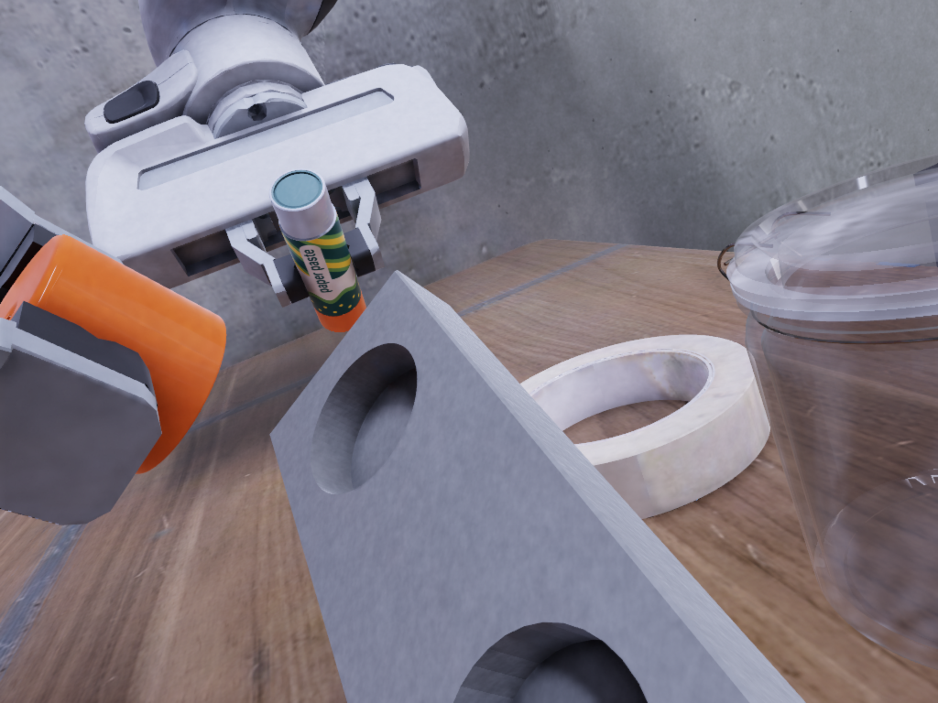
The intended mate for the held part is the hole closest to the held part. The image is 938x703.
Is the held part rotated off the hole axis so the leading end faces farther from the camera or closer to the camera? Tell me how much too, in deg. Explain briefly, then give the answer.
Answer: Leading end at [174, 391]
20 mm back along its center line: [39, 330]
If it were straight, that would be at [38, 331]
The difference has a component of 0.5 px closer to the camera
At about 1.09 px/mm, that's 0.5 / 1.09 = 0.5 mm
Its back end leans asin(0.5 / 20) = 1° that way, so its leading end points farther from the camera
So: 1° farther
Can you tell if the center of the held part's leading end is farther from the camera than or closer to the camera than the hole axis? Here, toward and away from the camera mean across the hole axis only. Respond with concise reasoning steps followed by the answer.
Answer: Leading end at [174, 391], hole at [361, 415]
Gap along the axis ≈ 34.5 mm
Pushed straight in, it lands at [351, 468]
Its miss has a component of 14.7 px closer to the camera
Scale that way ≈ 2.8 px/mm
Offset = 14.7 / 2.8 = 5.2 mm
So: Closer
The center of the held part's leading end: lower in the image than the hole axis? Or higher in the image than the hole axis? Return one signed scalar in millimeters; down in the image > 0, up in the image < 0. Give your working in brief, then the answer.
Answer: Leading end at [174, 391], hole at [361, 415]
Gap along the axis ≈ 34.5 mm
Pushed straight in, it lands at [351, 468]
Its miss has a component of 52.2 px down in the image
Scale that way ≈ 5.48 px/mm
Offset = 52.2 / 5.48 = 9.5 mm
So: 9.5
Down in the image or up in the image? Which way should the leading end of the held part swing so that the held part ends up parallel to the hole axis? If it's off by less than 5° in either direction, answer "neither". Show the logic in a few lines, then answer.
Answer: Leading end at [174, 391]
20 mm back along its center line: [39, 330]
If it were straight, that would be at [38, 331]
The difference has a component of 1.5 px up in the image
At about 7.57 px/mm, that's 1.5 / 7.57 = 0.2 mm
Its back end leans asin(0.2 / 20) = 1° that way, so its leading end points down in the image
So: neither
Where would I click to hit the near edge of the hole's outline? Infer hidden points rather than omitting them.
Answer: [403, 432]
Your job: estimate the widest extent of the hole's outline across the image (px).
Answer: 165
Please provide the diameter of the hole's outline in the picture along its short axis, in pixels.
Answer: 83
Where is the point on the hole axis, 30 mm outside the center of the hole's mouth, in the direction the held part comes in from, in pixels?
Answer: [220, 345]
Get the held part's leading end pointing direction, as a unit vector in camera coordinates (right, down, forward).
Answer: [0.67, 0.45, 0.60]
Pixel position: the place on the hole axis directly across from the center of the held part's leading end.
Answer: [195, 333]
